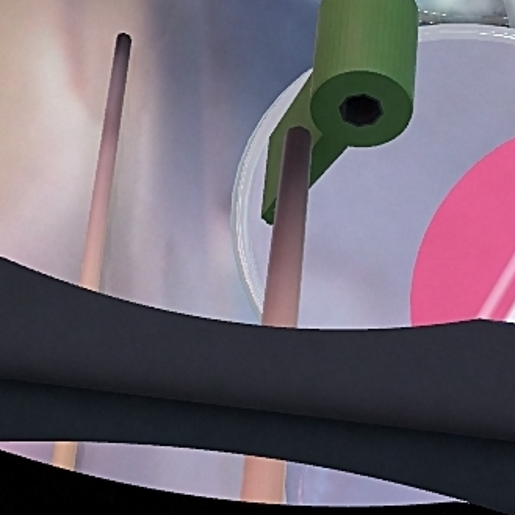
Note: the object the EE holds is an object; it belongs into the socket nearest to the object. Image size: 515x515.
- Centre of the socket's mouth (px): (360, 110)
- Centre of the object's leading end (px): (298, 139)
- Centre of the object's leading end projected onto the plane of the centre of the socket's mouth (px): (300, 118)
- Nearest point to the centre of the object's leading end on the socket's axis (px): (359, 131)
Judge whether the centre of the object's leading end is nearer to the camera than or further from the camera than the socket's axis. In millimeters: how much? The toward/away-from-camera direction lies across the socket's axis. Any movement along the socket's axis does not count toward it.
Further, 3 mm
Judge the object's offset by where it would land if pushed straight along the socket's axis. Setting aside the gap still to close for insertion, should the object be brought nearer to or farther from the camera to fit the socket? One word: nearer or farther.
nearer
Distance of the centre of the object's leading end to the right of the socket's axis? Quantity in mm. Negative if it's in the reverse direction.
-10
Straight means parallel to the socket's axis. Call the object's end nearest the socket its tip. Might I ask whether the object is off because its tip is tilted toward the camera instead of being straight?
No
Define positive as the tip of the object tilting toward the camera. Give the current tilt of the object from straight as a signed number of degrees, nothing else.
-19
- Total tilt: 19°
